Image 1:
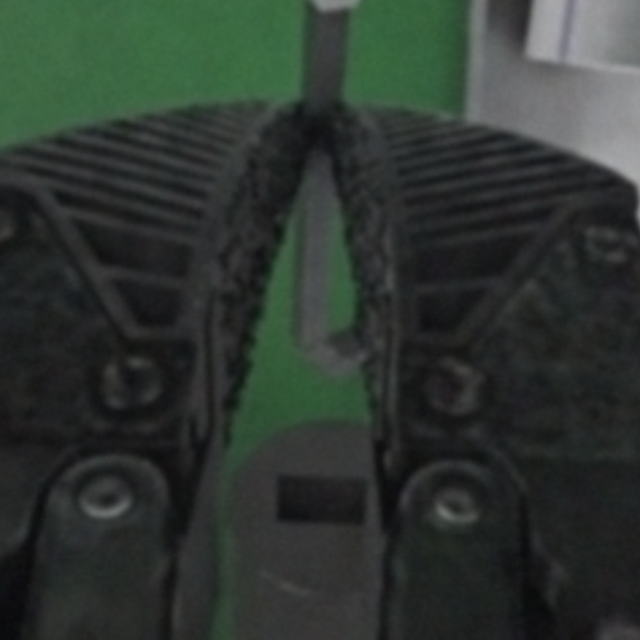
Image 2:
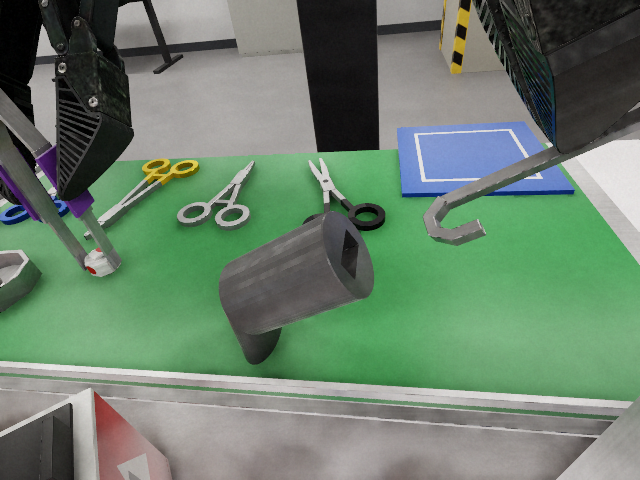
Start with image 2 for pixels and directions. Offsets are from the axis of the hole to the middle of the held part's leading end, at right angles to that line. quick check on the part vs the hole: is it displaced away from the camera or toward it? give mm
away from the camera, 2.3 mm

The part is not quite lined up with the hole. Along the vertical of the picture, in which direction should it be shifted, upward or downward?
Upward

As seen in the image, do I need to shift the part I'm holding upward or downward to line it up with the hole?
upward

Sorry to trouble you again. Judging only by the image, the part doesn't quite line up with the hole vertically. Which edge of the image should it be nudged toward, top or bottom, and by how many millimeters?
Top, 2.8 mm
